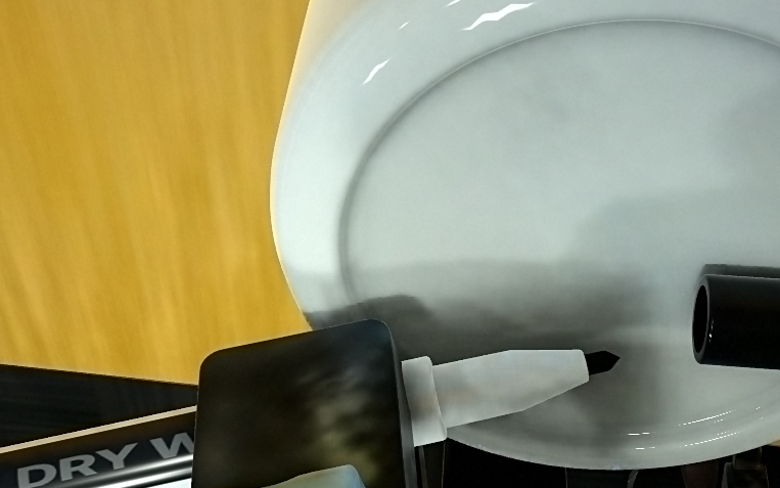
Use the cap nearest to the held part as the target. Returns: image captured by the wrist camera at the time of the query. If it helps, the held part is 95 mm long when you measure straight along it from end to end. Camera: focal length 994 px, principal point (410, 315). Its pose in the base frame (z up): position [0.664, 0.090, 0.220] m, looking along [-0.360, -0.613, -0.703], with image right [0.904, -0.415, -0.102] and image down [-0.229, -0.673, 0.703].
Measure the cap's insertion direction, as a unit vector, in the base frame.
[0.92, -0.40, 0.01]

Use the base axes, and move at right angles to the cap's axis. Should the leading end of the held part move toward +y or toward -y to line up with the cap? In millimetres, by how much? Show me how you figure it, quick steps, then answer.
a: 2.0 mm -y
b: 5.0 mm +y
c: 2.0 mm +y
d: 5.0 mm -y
Move toward the bottom of the picture ≈ -4.9 mm, along [-0.29, -0.64, 0.71]
Move further from the camera ≈ -2.8 mm, along [-0.28, -0.66, -0.70]
y: -4.9 × -0.64 + -2.8 × -0.66 = 5.0 mm
=> b

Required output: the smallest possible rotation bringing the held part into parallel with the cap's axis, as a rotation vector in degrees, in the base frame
[-5, -12, -11]

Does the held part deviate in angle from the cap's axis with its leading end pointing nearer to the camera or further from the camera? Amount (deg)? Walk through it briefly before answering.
If it were straight, the held part would be seen about 83° from end-on
It's seen about 82° from end-on
Its back end leans 83 - 82 = 1° nearer to the camera, so its leading end points further from the camera
=> 1° further

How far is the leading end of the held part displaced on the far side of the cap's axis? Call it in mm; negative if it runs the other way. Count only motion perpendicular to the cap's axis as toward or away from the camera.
2.8

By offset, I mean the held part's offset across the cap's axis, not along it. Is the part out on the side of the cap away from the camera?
Yes

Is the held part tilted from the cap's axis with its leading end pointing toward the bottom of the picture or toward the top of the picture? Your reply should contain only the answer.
up

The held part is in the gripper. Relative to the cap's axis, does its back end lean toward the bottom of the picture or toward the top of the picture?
down
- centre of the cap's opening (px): (700, 319)
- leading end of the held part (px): (620, 357)
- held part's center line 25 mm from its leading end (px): (404, 404)
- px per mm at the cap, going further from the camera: 1.8
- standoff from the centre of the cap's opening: 8.0 mm
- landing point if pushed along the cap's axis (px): (692, 362)
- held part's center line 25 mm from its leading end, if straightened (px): (400, 342)
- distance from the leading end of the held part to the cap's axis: 5.6 mm
